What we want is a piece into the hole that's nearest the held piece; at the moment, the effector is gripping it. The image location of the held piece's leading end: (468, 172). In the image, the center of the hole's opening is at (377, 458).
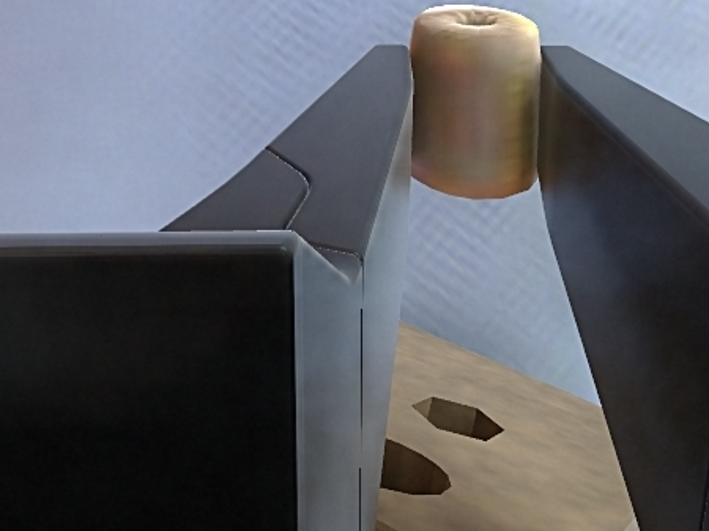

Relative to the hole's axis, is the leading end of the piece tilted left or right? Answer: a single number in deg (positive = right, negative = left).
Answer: 10

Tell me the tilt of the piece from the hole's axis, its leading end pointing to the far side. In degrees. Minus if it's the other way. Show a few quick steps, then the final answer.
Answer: If it were straight, the piece would be seen about 85° from end-on
It's seen about 59° from end-on
Its back end leans 85 - 59 = 26° to the near side, so its leading end points to the far side
=> 26

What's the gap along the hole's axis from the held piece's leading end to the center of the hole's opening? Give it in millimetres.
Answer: 33.1 mm

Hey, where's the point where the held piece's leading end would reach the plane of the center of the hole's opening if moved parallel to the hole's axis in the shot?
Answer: (398, 463)

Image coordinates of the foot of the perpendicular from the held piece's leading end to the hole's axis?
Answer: (448, 167)

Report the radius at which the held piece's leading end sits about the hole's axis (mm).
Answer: 2.5 mm
